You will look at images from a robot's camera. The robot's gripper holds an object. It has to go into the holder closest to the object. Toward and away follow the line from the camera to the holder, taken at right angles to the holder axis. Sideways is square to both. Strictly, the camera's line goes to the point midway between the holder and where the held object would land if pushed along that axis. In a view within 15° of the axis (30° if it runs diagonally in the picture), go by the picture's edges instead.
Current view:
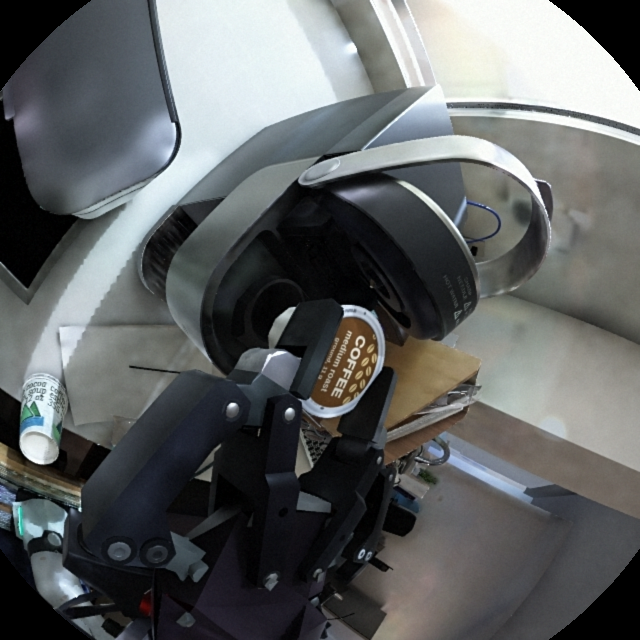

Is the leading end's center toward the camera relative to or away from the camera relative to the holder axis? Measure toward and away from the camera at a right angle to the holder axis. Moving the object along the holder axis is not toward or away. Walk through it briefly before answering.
Leading end at (297, 338), holder at (278, 313)
Gap along the axis ≈ 41.0 mm
Pushed straight in, it lands at (258, 316)
Its miss has a component of 16.3 px toward the camera
Scale that way ≈ 1.11 px/mm
Offset = 16.3 / 1.11 = 14.7 mm
So: toward

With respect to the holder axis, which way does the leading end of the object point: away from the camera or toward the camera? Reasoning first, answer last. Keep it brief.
If it were straight, the object would be seen about 47° from end-on
It's seen about 32° from end-on
Its back end leans 47 - 32 = 15° toward the camera, so its leading end points away from the camera
So: away
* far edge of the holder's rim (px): (298, 324)
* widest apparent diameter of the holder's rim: 64 px
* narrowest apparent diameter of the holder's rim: 48 px
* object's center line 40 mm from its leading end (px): (338, 360)
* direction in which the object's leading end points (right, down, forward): [-0.53, -0.20, 0.82]
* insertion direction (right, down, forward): [-0.70, -0.31, 0.65]
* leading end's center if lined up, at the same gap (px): (318, 333)
